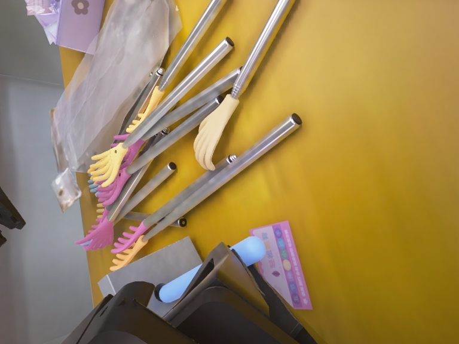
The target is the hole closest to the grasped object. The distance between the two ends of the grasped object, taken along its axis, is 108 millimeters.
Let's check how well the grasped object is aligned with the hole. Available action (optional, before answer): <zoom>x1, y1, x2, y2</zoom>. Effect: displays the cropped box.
<zoom>110, 240, 210, 340</zoom>
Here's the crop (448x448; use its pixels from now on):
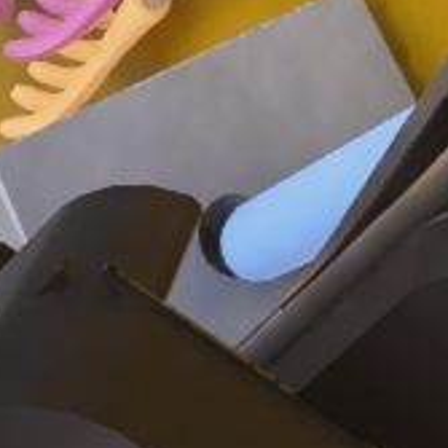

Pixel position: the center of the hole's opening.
(236, 234)

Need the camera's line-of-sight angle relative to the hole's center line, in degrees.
28°

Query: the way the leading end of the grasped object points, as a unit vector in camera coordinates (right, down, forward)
[-0.59, 0.51, 0.63]

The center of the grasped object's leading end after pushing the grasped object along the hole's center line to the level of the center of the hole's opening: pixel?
(244, 248)

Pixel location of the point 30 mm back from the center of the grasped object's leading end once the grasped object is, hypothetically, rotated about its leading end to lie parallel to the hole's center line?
(339, 195)

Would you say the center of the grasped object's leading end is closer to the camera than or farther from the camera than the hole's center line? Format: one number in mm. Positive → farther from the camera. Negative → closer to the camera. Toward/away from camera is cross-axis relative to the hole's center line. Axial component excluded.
0
